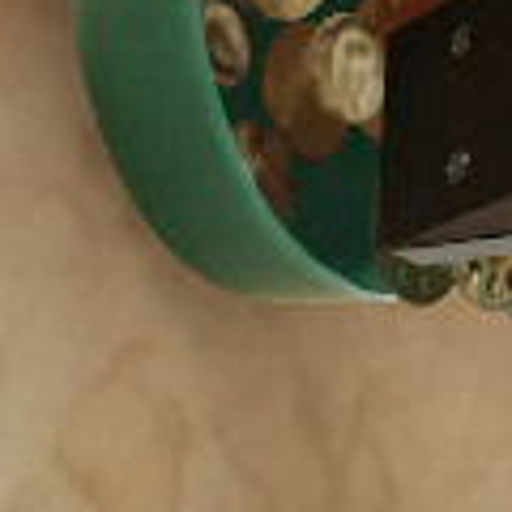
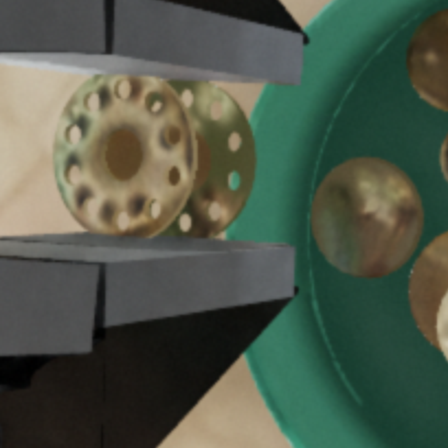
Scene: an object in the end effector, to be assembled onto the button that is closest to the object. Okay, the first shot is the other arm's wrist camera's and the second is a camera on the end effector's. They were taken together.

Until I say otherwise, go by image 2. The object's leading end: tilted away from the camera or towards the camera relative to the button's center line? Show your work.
If it were straight, the object would be seen about 35° from end-on
It's seen about 39° from end-on
Its rear end leans 39 - 35 = 4° away from the camera, so its leading end points towards the camera
Answer: towards
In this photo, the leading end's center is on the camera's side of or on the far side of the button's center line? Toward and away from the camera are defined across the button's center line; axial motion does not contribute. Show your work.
Image 2: leading end at (188, 160), button at (362, 217)
Image 1: leading end at (419, 221), button at (257, 190)
Let g be the gap along the axis, d the offset away from image 2's camera, and s the offset downward in image 2
s ≈ -7.6 mm
In image 2 it looks 20.7 mm out along the axis: 0.48 g + 0.88 d + 0.03 s = 20.7
In image 1 it looks 18.9 mm out along the axis: 0.81 g - 0.16 d + 0.56 s = 18.9
Solving: g = 30.0 mm, d = 7.4 mm
Answer: far side
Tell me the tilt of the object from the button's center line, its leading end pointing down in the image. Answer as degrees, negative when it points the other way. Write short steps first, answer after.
Leading end at (188, 160)
10 mm back along its center line: (130, 158)
If it were straight, that would be at (135, 158)
The difference has a component of 0.3 px up in the image
At about 8.46 px/mm, that's 0.3 / 8.46 = 0.0 mm
Its rear end leans asin(0.0 / 10) = 0° that way
Answer: 0
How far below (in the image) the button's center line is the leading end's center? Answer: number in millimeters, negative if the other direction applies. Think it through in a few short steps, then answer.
Leading end at (188, 160), button at (362, 217)
Gap along the axis ≈ 30.0 mm
Pushed straight on, it lands at (315, 166)
Its miss has a component of 51.8 px up in the image
Scale that way ≈ 6.81 px/mm
Offset = 51.8 / 6.81 = 7.6 mm
Answer: -7.6
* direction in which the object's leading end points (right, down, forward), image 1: [-0.80, -0.07, 0.59]
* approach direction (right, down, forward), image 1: [-0.81, 0.01, 0.58]
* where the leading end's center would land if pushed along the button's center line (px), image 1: (217, 234)
